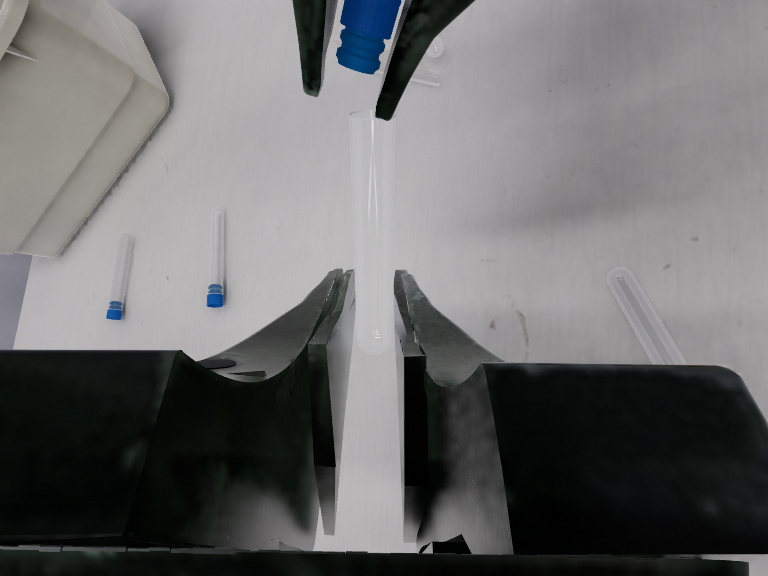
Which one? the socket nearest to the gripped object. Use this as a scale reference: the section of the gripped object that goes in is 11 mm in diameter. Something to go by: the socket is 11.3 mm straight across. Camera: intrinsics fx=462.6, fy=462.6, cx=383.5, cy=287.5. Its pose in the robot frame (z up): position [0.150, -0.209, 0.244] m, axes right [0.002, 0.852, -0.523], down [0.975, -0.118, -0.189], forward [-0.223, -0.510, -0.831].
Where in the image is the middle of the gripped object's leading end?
(356, 68)
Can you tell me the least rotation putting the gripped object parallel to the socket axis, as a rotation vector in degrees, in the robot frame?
[11, 5, 11]
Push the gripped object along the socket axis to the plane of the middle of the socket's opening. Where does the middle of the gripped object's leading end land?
(357, 113)
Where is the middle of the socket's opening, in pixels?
(372, 114)
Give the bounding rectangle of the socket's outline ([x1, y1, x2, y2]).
[350, 110, 394, 118]
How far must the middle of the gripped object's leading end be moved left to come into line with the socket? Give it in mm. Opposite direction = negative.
-3.9
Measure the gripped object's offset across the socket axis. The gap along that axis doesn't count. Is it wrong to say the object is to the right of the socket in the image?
Yes
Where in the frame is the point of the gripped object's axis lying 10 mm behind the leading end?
(367, 23)
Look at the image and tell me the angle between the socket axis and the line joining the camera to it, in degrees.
80°
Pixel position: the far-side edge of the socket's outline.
(372, 110)
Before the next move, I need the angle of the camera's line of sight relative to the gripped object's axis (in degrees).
82°
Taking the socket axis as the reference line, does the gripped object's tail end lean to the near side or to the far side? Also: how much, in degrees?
Near side, 2°
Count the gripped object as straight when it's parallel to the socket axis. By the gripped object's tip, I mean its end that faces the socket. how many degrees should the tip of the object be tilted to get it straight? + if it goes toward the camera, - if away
+2°
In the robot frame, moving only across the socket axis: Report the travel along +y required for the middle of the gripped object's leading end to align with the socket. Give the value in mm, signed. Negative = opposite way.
+4.0
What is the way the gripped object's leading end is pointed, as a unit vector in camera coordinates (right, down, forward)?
[-0.29, 0.81, 0.51]
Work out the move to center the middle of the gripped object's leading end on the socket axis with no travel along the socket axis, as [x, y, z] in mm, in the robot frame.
[1.1, 4.0, -1.2]
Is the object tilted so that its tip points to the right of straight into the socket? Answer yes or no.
no
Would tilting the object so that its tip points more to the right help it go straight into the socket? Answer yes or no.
yes
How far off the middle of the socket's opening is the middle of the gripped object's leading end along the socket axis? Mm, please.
10.5 mm
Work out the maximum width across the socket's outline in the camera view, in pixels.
44 px
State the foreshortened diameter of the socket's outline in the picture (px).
8 px
